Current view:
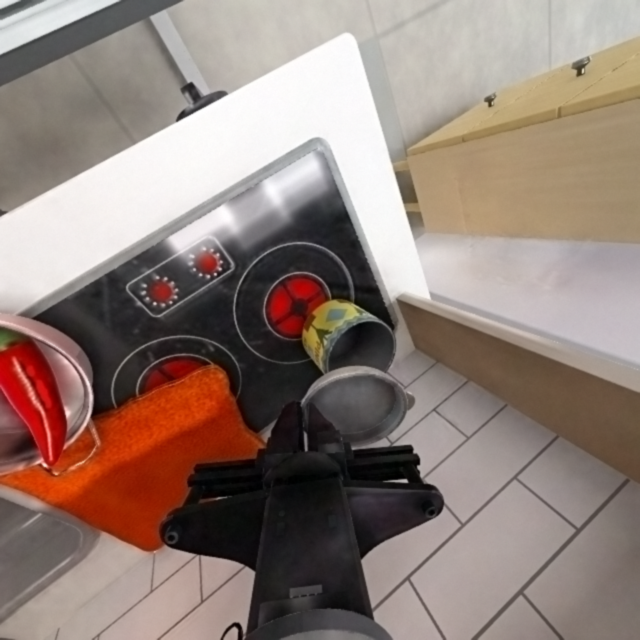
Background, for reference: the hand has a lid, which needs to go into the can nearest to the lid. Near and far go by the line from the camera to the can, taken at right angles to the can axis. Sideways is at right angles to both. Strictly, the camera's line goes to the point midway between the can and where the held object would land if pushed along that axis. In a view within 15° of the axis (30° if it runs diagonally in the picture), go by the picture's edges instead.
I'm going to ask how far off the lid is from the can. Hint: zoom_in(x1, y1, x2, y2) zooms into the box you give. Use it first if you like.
zoom_in(230, 270, 480, 520)
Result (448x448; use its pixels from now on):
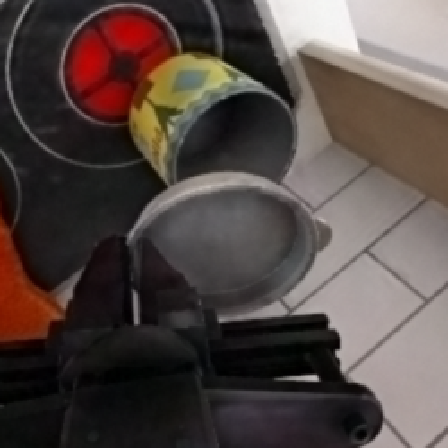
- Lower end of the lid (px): (216, 236)
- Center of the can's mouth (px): (237, 155)
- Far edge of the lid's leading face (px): (258, 277)
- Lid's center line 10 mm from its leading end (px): (222, 259)
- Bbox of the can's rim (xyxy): [176, 92, 293, 214]
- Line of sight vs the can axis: 43.6°
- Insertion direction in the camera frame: [-0.40, -0.34, 0.85]
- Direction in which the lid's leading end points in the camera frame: [-0.08, -0.51, 0.86]
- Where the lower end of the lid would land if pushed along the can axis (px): (172, 181)
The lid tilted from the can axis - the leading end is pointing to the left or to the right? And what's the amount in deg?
Right, 20.0°
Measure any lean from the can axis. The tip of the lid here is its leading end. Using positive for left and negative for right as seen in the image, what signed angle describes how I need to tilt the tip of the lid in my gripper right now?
20.0°
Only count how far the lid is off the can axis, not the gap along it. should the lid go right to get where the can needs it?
yes
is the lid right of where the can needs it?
no
